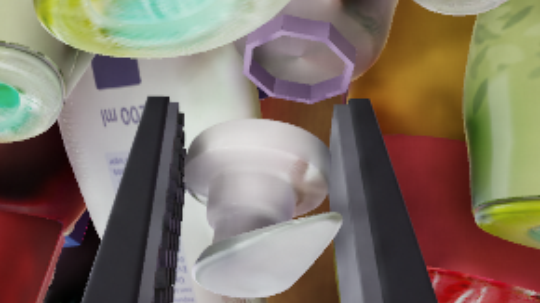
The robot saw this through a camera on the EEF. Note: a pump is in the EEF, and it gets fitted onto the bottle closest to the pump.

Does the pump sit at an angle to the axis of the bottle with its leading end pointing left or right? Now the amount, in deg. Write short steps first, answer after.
Leading end at (260, 157)
20 mm back along its center line: (253, 241)
If it were straight, that would be at (244, 241)
The difference has a component of 8.1 px right
At about 5.03 px/mm, that's 8.1 / 5.03 = 1.6 mm
Its tail end leans asin(1.6 / 20) = 5° that way, so its leading end points left
Answer: left, 5 degrees

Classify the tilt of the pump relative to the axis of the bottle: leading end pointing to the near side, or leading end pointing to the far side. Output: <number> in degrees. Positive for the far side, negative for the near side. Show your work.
If it were straight, the pump would be seen about 59° from end-on
It's seen about 57° from end-on
Its tail end leans 59 - 57 = 2° to the near side, so its leading end points to the far side
Answer: 2

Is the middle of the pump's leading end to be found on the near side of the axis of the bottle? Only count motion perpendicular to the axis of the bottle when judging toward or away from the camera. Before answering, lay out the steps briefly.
Leading end at (260, 157), bottle at (297, 69)
Gap along the axis ≈ 22.7 mm
Pushed straight on, it lands at (275, 74)
Its miss has a component of 9.1 px to the far side
Scale that way ≈ 2.68 px/mm
Offset = 9.1 / 2.68 = 3.4 mm
Answer: no

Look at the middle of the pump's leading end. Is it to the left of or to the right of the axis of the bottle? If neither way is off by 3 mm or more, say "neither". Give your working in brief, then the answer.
Leading end at (260, 157), bottle at (297, 69)
Gap along the axis ≈ 22.7 mm
Pushed straight on, it lands at (275, 74)
Its miss has a component of 19.9 px left
Scale that way ≈ 4.35 px/mm
Offset = 19.9 / 4.35 = 4.6 mm
Answer: left
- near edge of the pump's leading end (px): (266, 115)
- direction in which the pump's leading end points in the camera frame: [0.07, -0.81, 0.57]
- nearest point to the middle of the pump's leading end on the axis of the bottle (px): (283, 152)
